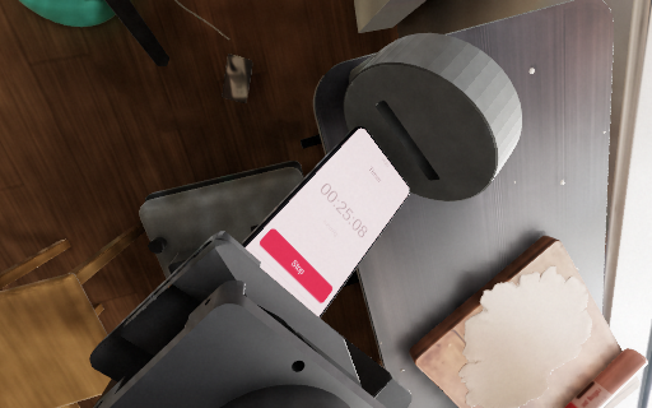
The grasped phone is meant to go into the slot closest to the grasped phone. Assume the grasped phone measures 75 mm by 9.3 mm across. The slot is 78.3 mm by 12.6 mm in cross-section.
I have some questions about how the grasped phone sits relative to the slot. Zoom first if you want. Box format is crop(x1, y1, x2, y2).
crop(210, 50, 490, 330)
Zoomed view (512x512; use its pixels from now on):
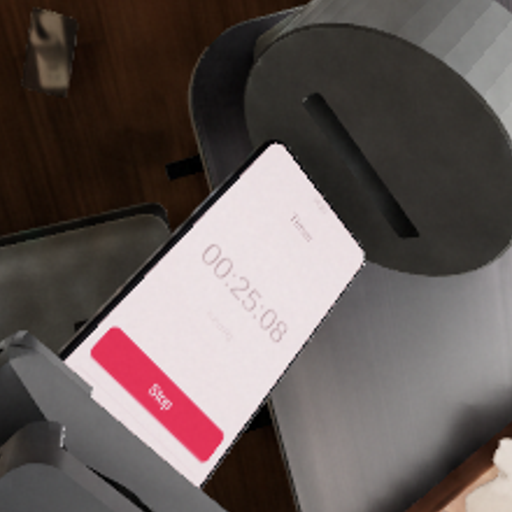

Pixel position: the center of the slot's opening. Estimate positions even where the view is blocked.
(362, 170)

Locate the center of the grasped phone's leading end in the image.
(320, 198)

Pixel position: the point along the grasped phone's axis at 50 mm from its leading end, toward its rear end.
(258, 273)

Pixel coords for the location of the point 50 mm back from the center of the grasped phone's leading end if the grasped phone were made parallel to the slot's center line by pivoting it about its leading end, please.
(254, 274)

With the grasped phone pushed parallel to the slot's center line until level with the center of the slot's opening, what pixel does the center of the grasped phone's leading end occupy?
(333, 184)

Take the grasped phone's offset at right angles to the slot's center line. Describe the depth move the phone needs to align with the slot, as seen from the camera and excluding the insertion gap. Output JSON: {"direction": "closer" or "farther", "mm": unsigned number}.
{"direction": "closer", "mm": 21.0}

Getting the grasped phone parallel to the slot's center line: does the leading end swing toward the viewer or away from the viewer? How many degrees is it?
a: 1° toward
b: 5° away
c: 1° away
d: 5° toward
d

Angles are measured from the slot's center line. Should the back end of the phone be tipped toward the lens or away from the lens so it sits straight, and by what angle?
Away from the lens, 5°

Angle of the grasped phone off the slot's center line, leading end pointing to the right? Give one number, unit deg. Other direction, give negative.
-1
